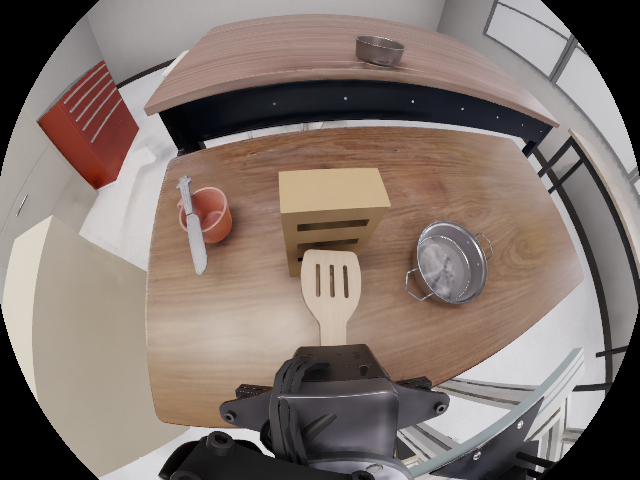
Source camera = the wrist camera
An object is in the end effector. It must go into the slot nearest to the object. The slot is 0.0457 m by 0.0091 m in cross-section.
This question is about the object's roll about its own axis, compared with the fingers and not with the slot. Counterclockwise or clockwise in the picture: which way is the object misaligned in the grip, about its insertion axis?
clockwise

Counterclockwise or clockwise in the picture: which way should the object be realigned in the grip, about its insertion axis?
counterclockwise

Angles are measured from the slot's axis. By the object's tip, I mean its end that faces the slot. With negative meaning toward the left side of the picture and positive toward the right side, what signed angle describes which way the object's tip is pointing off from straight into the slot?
+7°

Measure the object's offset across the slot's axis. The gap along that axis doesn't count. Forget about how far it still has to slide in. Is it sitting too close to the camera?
No

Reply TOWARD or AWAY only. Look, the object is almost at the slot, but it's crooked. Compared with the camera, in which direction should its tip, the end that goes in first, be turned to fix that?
TOWARD

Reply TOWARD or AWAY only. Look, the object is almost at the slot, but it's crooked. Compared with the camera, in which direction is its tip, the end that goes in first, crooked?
AWAY

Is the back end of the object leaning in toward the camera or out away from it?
toward
